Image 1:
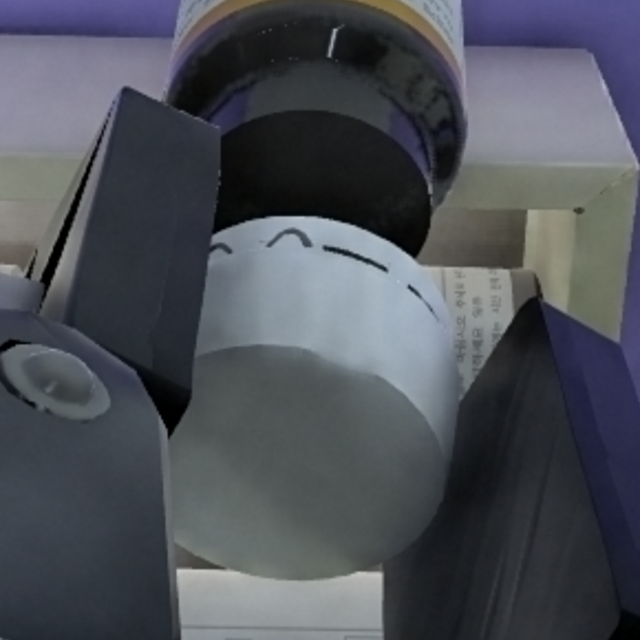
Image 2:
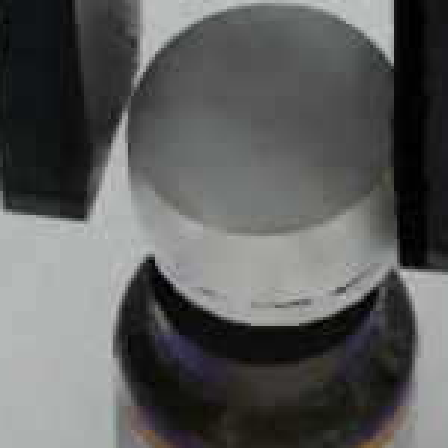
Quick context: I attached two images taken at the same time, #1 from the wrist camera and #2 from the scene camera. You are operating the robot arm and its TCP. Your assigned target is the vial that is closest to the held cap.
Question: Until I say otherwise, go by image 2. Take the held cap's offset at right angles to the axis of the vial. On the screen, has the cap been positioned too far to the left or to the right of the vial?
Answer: It has been positioned too far to the right.
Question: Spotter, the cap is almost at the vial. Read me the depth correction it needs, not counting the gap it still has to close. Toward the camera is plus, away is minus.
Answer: -2 mm
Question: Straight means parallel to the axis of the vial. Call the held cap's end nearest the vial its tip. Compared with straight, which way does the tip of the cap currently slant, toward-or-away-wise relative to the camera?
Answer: Away from the camera
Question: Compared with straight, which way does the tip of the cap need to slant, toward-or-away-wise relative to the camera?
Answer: Toward the camera
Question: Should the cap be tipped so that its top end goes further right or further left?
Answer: right
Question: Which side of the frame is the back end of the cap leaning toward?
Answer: Left
